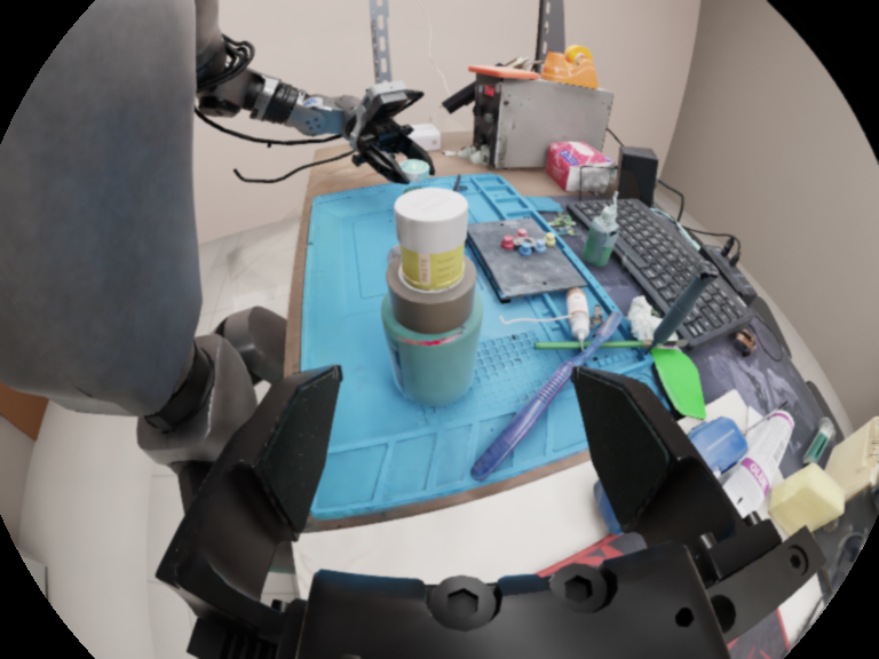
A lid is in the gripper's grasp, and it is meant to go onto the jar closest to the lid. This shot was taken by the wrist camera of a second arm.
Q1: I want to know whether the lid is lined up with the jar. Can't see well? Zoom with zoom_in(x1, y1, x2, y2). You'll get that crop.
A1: zoom_in(360, 130, 480, 250)
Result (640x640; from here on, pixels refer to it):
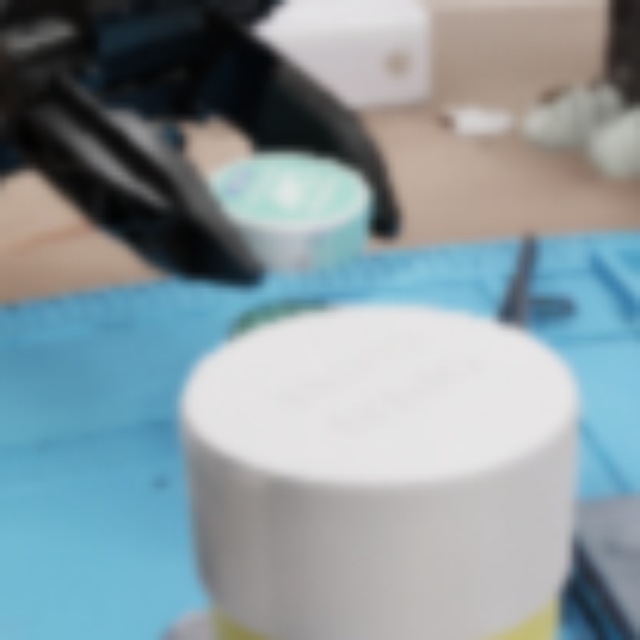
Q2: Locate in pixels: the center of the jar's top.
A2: (296, 328)
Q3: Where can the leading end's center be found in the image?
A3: (285, 234)
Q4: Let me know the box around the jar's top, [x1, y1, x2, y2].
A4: [227, 300, 364, 357]
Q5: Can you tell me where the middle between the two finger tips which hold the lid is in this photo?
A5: (329, 255)
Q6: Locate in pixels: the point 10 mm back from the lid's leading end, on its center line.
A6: (287, 197)
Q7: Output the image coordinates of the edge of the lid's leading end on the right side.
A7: (368, 235)
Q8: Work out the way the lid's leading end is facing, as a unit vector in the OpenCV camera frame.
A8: [-0.09, 0.56, 0.82]
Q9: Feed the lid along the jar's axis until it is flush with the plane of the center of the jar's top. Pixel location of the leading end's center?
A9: (289, 325)
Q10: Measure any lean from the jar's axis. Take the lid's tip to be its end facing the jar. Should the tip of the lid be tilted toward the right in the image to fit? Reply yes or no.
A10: yes
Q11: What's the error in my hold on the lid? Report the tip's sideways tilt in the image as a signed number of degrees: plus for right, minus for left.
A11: -5°
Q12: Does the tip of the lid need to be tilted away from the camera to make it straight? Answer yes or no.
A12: no
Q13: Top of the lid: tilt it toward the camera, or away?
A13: Away
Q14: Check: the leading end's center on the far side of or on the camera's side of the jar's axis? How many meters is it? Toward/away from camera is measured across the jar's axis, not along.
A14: Unclear from this view: probably between 0.0010 m to the camera's side and 0.0140 m to the far side. A closer look or another angle would help.
